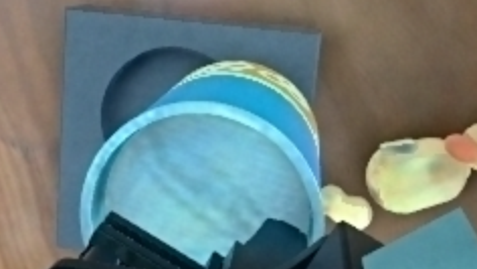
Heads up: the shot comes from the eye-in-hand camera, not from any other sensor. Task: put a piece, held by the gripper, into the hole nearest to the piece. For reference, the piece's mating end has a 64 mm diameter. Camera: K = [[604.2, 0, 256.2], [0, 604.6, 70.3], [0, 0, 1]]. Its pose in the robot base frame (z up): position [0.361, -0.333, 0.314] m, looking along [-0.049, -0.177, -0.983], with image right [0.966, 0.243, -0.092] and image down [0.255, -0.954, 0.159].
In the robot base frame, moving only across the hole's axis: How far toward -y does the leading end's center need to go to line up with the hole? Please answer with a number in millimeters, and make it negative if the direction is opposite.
5.4

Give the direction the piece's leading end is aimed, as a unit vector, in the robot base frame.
[0.00, 0.00, -1.00]
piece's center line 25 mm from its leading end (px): (227, 161)
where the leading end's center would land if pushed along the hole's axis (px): (242, 127)
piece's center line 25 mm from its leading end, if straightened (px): (227, 161)

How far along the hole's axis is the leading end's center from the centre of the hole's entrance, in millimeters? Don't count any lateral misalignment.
Hard to tell from this far: roughly 16 to 43 mm. A closer look would settle it.
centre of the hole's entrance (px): (173, 121)
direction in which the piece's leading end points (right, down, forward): [0.09, -0.16, 0.98]

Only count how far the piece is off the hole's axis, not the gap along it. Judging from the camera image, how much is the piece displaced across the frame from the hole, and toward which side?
30.0 mm toward the right

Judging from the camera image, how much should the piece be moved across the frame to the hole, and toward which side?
30.0 mm toward the left

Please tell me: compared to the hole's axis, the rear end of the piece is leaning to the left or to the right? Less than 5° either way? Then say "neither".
neither
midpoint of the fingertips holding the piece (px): (296, 264)

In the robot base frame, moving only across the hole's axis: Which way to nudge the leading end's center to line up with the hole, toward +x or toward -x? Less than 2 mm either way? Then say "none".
-x

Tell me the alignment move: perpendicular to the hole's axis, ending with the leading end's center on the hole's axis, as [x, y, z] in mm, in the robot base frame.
[-29.5, -5.4, 0.0]
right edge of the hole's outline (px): (248, 123)
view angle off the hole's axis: 19°

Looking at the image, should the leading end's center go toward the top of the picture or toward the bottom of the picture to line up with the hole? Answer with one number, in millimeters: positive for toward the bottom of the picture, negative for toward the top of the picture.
-2.0

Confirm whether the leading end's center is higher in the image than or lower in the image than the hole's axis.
lower
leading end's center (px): (236, 142)
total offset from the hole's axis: 30.0 mm
